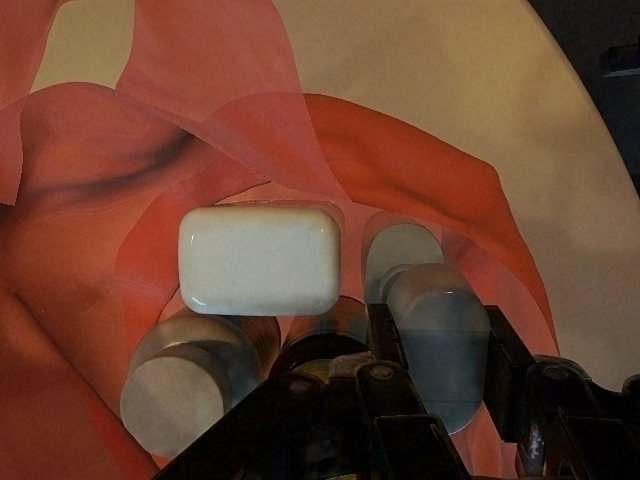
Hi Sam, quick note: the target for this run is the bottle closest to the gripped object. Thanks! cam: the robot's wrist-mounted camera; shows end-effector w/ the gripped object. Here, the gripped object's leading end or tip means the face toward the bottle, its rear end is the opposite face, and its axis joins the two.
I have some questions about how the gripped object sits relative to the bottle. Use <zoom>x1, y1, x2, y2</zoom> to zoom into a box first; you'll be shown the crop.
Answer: <zoom>330, 220, 570, 460</zoom>
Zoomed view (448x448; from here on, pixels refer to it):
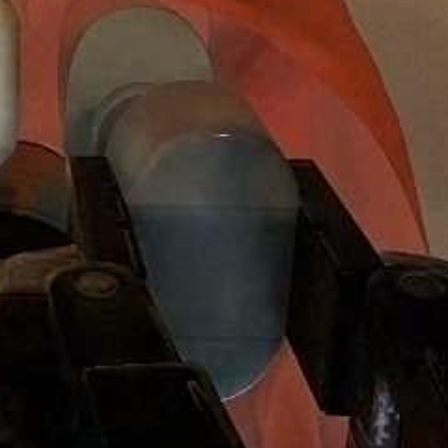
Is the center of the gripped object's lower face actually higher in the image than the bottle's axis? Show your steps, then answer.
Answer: Leading end at (182, 210), bottle at (149, 146)
Gap along the axis ≈ 6.3 mm
Pushed straight on, it lands at (177, 200)
Its miss has a component of 53.9 px down in the image
Scale that way ≈ 5.77 px/mm
Offset = 53.9 / 5.77 = 9.3 mm
Answer: No
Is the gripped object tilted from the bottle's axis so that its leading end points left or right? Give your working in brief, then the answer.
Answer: Leading end at (182, 210)
20 mm back along its center line: (206, 272)
If it were straight, that would be at (199, 247)
The difference has a component of 8.3 px right
At about 6.95 px/mm, that's 8.3 / 6.95 = 1.2 mm
Its rear end leans asin(1.2 / 20) = 3° that way, so its leading end points left
Answer: Left
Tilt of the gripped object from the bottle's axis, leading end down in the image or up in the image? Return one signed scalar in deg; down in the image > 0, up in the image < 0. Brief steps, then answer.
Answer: Leading end at (182, 210)
20 mm back along its center line: (206, 272)
If it were straight, that would be at (199, 247)
The difference has a component of 25.9 px down in the image
At about 6.69 px/mm, that's 25.9 / 6.69 = 3.9 mm
Its rear end leans asin(3.9 / 20) = 11° that way, so its leading end points up in the image
Answer: -11
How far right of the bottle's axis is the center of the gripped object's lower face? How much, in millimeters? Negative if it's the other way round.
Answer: 4.9
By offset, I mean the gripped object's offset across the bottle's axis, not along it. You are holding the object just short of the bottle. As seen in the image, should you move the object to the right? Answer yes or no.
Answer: No
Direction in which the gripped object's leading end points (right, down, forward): [0.01, -0.29, 0.96]
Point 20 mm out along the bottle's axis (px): (161, 173)
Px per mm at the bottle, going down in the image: 5.8
